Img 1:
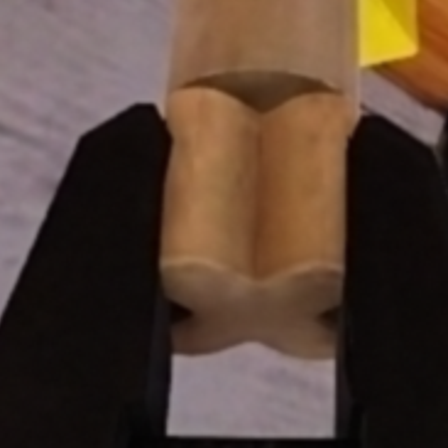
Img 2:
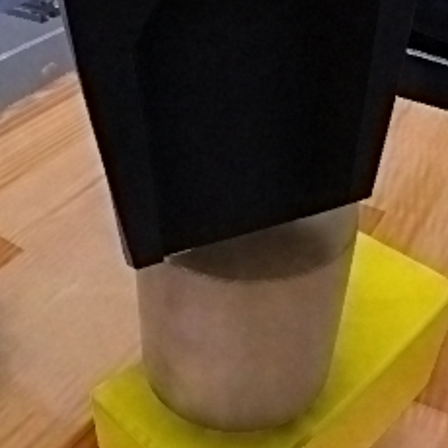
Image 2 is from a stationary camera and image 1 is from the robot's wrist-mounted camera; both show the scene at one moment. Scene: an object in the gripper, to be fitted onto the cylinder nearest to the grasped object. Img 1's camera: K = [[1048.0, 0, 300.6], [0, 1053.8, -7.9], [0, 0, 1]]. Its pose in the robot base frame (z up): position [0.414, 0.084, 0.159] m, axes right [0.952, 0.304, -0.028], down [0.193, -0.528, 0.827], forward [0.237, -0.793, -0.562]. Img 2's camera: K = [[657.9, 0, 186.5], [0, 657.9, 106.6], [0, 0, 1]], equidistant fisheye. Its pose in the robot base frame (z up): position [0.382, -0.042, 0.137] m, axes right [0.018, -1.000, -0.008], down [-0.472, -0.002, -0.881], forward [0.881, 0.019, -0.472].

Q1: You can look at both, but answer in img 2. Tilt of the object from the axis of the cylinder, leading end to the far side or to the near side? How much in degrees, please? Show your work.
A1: Leading end at [223, 167]
10 mm back along its center line: [212, 92]
If it were straight, that would be at [225, 91]
The difference has a component of 1.3 px to the near side
At about 4.12 px/mm, that's 1.3 / 4.12 = 0.3 mm
Its tail end leans asin(0.3 / 10) = 2° that way, so its leading end points to the far side
Answer: 2 degrees to the far side
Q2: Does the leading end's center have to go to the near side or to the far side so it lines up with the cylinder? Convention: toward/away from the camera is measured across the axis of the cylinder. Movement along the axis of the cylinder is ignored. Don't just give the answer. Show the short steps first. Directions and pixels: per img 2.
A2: Img 2: leading end at [223, 167], cylinder at [245, 203]
Img 1: leading end at [259, 146], cylinder at [262, 118]
Let g be the gap along the axis, d the offset away from img 2's camera, and s the offset to the right in img 2
s ≈ -2.9 mm
In img 2 it looks 4.1 mm out along the axis: 0.8 g + 0.59 d + 0.01 s = 4.1
In img 1 it looks -0.1 mm across the axis (right is positive): 0.95 d - 0.31 s = -0.1
Solving: g = 5.9 mm, d = -1.1 mm
Answer: far side
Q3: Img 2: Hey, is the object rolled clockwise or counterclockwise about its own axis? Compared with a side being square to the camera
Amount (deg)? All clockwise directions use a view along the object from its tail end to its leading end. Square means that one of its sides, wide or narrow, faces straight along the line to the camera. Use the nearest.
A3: 12 degrees counterclockwise
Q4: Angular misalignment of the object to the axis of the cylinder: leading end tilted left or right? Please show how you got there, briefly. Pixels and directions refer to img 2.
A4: Leading end at [223, 167]
10 mm back along its center line: [212, 92]
If it were straight, that would be at [225, 91]
The difference has a component of 12.5 px left
At about 9.1 px/mm, that's 12.5 / 9.1 = 1.4 mm
Its tail end leans asin(1.4 / 10) = 8° that way, so its leading end points right
Answer: right
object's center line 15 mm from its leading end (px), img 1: [255, 243]
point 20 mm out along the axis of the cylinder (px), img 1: [254, 251]
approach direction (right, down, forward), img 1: [0.03, -0.83, 0.56]
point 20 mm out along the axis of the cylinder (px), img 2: [252, 54]
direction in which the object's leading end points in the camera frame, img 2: [0.15, 0.86, 0.48]
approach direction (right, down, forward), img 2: [0.01, 0.88, 0.47]
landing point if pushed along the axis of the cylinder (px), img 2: [222, 207]
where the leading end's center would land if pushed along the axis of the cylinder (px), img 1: [261, 108]
